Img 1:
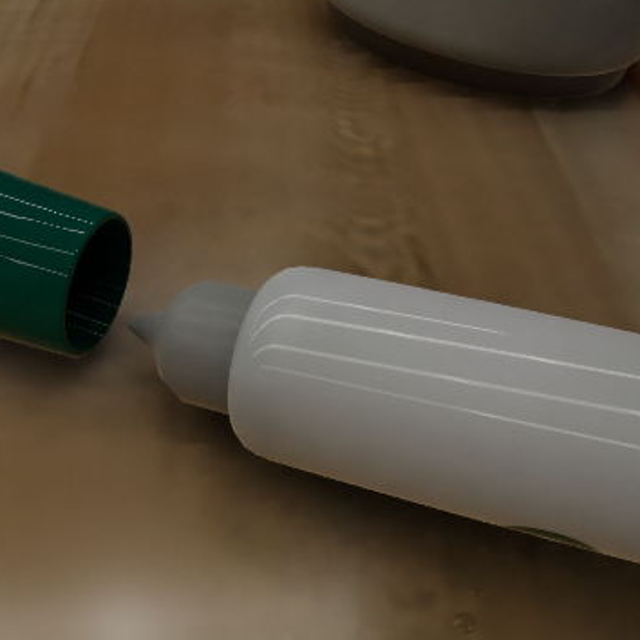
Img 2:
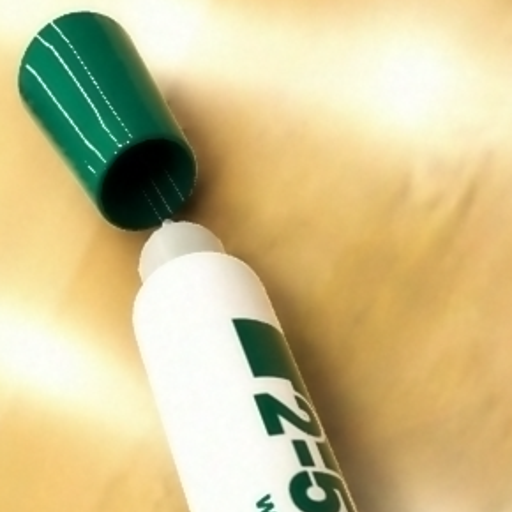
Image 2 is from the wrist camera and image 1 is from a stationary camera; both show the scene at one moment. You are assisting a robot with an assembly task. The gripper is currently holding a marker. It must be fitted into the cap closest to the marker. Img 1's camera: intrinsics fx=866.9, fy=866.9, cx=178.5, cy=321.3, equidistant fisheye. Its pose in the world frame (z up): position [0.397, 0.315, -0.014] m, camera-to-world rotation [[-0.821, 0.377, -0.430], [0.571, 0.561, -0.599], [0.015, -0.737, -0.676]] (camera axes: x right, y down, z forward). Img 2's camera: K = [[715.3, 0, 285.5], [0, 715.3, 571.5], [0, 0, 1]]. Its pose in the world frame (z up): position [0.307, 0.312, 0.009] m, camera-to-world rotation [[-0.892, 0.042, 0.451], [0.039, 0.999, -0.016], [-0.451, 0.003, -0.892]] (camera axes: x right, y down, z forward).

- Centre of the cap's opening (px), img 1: [99, 285]
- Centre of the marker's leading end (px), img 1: [131, 323]
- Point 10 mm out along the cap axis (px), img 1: [192, 314]
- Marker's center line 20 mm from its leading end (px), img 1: [318, 369]
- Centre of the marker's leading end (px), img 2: [167, 222]
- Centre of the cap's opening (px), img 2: [148, 185]
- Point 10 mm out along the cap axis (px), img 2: [182, 238]
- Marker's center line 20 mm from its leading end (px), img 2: [206, 329]
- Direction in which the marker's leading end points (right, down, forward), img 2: [-0.31, -0.87, 0.37]
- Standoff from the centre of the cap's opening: 4 mm
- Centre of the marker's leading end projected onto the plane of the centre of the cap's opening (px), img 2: [153, 201]
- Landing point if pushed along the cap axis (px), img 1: [95, 312]
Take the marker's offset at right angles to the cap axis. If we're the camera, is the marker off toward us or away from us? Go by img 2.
away from us
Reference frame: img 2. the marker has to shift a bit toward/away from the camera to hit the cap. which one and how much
toward, 3 mm
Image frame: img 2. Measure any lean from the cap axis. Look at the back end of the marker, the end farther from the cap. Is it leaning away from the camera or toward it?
Toward it
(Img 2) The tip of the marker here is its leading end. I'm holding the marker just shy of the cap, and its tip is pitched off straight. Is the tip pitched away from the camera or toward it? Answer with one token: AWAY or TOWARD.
AWAY
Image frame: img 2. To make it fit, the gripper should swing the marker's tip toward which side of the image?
Left
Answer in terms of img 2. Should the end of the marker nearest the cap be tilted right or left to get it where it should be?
left
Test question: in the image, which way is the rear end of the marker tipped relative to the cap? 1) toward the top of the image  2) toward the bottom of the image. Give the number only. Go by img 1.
1
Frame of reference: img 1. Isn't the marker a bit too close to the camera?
No
